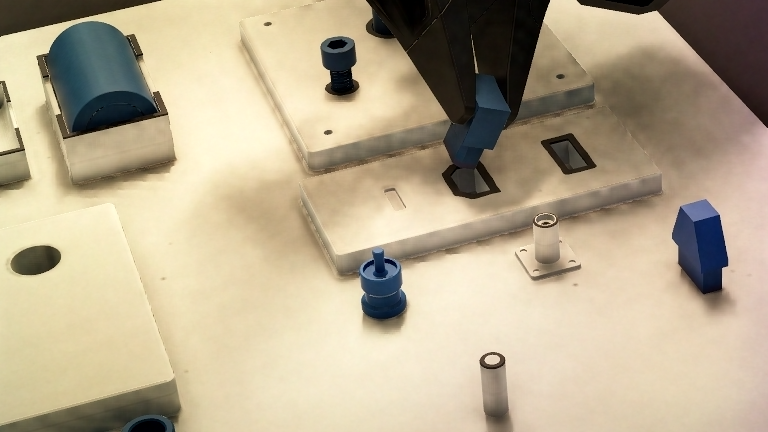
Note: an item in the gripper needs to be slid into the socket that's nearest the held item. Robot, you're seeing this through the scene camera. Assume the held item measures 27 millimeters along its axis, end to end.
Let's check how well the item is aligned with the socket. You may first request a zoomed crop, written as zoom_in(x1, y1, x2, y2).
zoom_in(390, 60, 530, 200)
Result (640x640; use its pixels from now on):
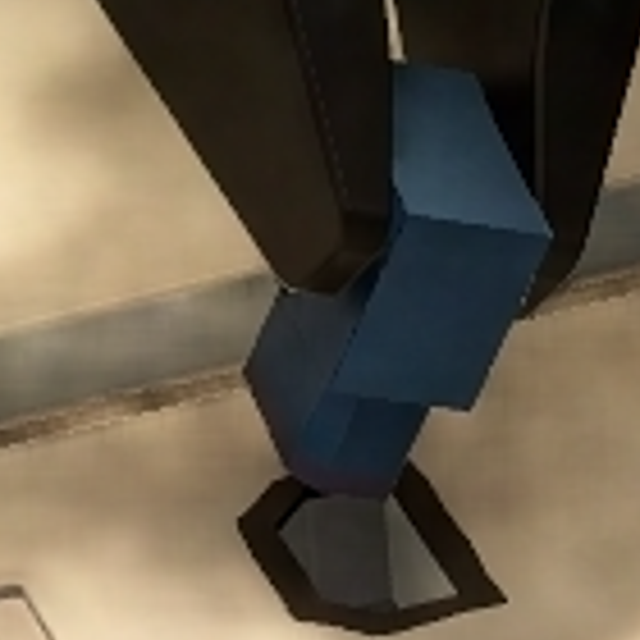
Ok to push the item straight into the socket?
No. Tilt the item's top 25° left, pivoting on its bottom. Move the item 3.0 mm right and 2.2 mm toward the camera. Then guide it straight in.
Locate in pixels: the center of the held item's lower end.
[310, 428]
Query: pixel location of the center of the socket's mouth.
[360, 546]
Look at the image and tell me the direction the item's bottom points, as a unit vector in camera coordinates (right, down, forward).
[-0.34, 0.77, 0.54]
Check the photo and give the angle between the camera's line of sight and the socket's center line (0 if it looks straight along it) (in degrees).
57
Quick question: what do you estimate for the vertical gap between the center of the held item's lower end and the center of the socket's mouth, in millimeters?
9.6
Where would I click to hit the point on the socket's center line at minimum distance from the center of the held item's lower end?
[352, 440]
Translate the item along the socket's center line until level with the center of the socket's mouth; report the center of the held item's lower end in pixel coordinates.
[319, 534]
